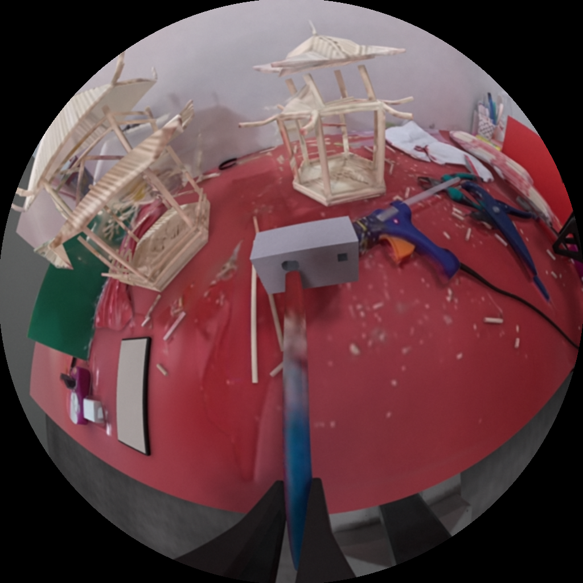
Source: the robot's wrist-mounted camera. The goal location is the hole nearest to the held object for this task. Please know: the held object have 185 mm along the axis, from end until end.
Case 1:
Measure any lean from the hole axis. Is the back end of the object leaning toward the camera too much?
No
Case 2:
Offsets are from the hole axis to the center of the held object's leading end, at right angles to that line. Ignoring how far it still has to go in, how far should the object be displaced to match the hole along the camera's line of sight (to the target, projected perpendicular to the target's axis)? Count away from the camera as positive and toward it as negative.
-4.5 mm
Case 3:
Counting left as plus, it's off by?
-1.7 mm
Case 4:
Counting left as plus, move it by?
1.7 mm
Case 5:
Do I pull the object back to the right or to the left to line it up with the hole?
left
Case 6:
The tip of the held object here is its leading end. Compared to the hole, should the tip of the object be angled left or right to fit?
Right.
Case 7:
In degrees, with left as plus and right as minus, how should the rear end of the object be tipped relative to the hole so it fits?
+3°
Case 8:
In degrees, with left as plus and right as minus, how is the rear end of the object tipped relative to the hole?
-3°
